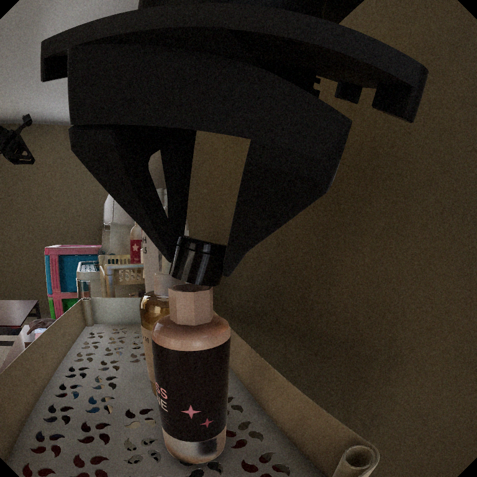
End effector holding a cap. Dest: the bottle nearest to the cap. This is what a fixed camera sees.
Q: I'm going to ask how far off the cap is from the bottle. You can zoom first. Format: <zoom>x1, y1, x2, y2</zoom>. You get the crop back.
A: <zoom>150, 220, 250, 320</zoom>
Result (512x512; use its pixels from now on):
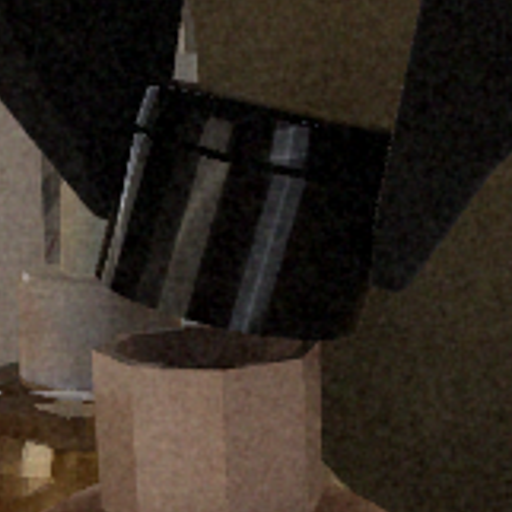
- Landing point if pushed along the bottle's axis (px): (229,336)

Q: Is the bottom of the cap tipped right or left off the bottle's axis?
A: Left
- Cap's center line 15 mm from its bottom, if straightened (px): (226,144)
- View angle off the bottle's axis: 78 degrees

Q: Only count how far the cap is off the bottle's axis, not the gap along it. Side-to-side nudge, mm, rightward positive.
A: -2.2 mm
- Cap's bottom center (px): (228,298)
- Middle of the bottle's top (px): (206,344)
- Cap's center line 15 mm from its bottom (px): (260,148)
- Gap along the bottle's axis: 3.9 mm
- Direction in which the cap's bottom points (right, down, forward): [-0.22, 0.98, -0.01]
